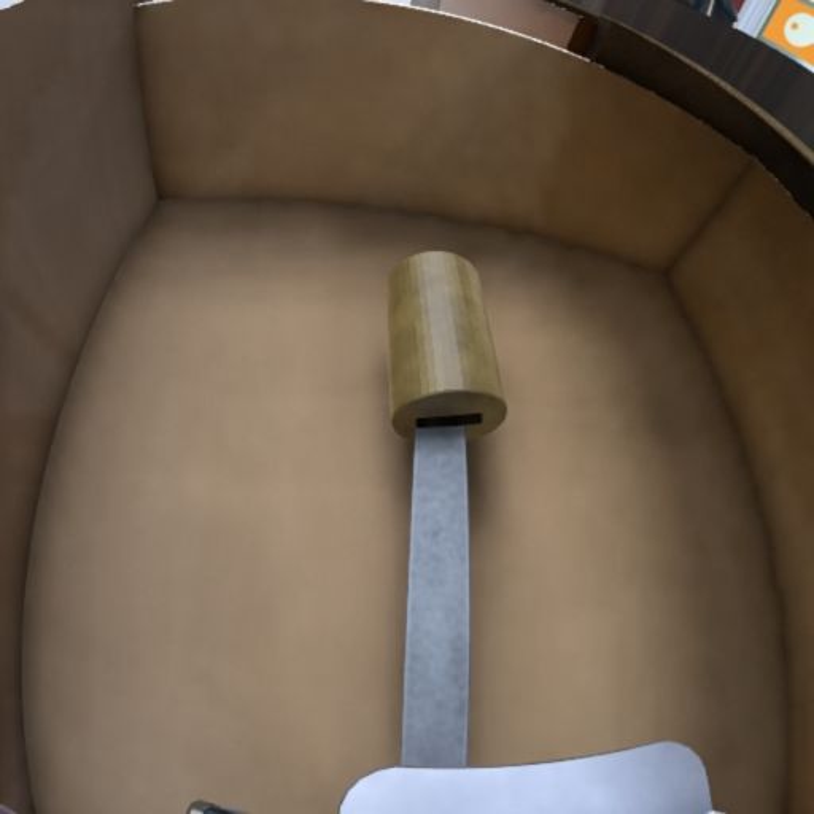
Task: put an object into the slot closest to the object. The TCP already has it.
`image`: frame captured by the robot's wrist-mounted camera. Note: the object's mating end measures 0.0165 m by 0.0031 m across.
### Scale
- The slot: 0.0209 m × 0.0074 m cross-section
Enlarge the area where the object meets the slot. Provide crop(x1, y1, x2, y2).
crop(290, 390, 570, 670)
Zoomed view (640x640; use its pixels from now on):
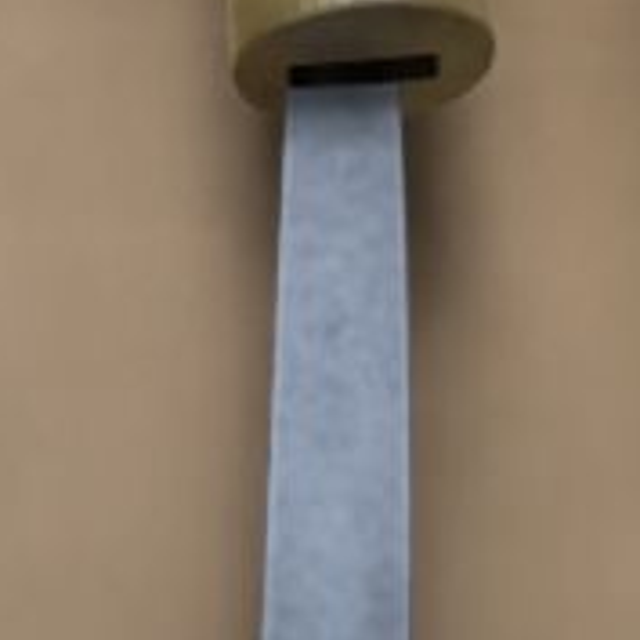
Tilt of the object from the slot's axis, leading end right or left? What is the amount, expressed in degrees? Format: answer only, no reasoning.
5 degrees right
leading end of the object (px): (343,88)
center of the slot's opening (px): (365,72)
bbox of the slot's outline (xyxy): [287, 52, 443, 90]
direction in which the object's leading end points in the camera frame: [0.03, -0.88, 0.48]
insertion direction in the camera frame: [-0.06, -0.87, 0.48]
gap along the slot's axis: 2 mm
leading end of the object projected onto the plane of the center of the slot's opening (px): (341,74)
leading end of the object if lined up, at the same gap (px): (366,87)
